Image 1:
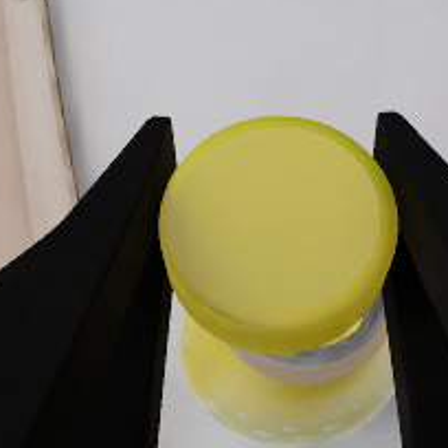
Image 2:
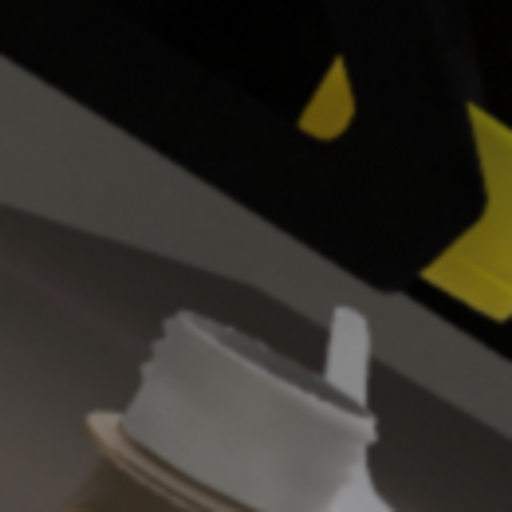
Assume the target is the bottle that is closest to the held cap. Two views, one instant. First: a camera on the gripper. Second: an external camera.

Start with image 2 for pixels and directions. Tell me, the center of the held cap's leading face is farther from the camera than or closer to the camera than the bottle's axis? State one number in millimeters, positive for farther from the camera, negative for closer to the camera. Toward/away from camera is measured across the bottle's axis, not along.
+3.2

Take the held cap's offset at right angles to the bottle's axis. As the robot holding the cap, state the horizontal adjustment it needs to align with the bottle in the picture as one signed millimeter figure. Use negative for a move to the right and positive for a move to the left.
+4.9 mm

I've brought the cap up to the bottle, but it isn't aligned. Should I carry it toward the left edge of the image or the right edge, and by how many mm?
The left edge, 4.9 mm

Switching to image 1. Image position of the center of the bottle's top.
(309, 285)

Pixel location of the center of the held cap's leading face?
(277, 251)

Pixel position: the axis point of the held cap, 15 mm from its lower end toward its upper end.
(278, 222)

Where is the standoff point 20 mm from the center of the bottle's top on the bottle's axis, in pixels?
(317, 260)

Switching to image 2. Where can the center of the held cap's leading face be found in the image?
(389, 252)

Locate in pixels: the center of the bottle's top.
(280, 366)

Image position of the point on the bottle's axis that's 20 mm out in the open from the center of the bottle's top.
(362, 209)

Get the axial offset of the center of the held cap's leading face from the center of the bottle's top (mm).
17.4 mm

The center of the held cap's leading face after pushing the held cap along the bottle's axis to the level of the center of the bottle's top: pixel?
(319, 384)

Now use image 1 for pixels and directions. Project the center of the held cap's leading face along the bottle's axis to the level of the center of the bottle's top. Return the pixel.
(276, 274)
